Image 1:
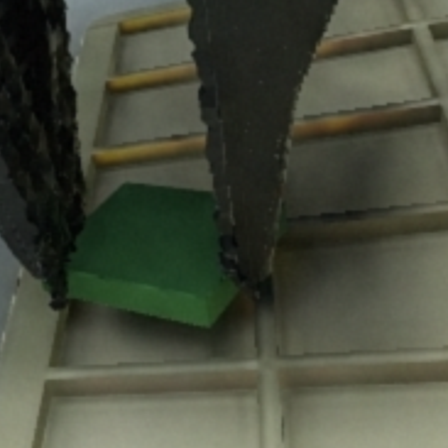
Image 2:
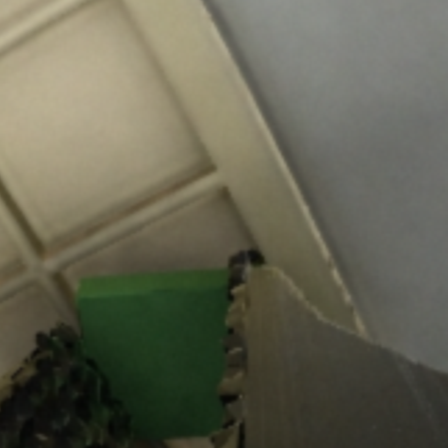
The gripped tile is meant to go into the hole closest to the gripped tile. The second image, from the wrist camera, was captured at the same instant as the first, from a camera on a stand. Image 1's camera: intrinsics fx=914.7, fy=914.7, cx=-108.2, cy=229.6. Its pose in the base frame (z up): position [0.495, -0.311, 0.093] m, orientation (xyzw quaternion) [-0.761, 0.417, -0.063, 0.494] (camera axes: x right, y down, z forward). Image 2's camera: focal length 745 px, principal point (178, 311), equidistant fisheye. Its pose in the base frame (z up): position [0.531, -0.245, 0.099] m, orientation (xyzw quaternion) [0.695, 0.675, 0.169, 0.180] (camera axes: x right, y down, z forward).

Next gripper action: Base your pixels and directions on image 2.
Tilt the gripped tile's back end 5° towards the camera, pivoting on its leading end. Twist it 24° counterclockwise, as seen from its back end. Shift the gripped tile 4 mm towards the camera. Then push it straight in.
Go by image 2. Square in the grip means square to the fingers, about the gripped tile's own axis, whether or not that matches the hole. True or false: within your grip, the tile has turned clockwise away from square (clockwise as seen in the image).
True
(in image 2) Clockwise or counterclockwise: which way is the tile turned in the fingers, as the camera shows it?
clockwise
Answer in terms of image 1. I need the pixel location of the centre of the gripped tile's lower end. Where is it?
(164, 260)
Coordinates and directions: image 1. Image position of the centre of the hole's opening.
(153, 296)
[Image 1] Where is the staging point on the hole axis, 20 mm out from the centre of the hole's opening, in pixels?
(127, 182)
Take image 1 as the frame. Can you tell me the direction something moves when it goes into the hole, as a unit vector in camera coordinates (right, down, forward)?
[0.32, 0.80, 0.50]
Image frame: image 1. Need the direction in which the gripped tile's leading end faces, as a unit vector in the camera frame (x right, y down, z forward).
[0.26, 0.85, 0.45]
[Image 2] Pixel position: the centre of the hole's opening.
(183, 310)
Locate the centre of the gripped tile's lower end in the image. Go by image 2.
(183, 349)
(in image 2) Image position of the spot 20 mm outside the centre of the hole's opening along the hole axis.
(182, 391)
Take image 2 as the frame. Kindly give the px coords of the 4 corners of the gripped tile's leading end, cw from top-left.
(78, 276), (275, 263), (274, 412), (104, 422)
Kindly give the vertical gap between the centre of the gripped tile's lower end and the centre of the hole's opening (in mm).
4 mm
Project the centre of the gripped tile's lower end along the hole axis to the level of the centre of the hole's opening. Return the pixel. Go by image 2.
(183, 336)
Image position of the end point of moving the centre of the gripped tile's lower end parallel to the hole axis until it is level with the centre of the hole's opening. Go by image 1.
(168, 279)
